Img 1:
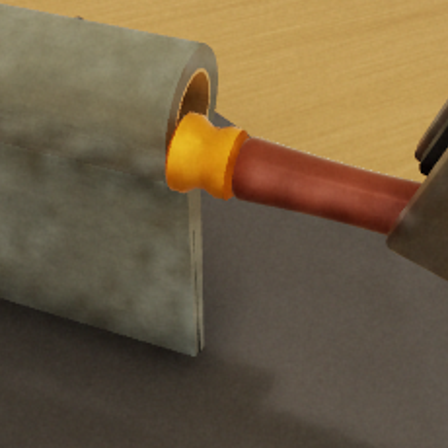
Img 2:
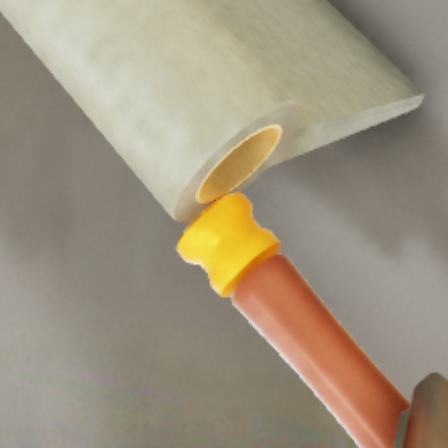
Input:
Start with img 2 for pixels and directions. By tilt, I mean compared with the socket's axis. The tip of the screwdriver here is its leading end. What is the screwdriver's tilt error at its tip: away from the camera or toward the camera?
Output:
The tip is off by 2° toward the camera.
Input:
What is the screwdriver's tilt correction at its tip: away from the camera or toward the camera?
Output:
The tip needs 2° away from the camera.
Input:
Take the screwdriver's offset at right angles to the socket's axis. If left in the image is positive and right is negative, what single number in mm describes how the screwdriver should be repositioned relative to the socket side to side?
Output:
-7.9 mm
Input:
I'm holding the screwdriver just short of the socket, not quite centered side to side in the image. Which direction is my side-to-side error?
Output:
Leftward.
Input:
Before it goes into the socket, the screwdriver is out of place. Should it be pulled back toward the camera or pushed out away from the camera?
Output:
Pulled back
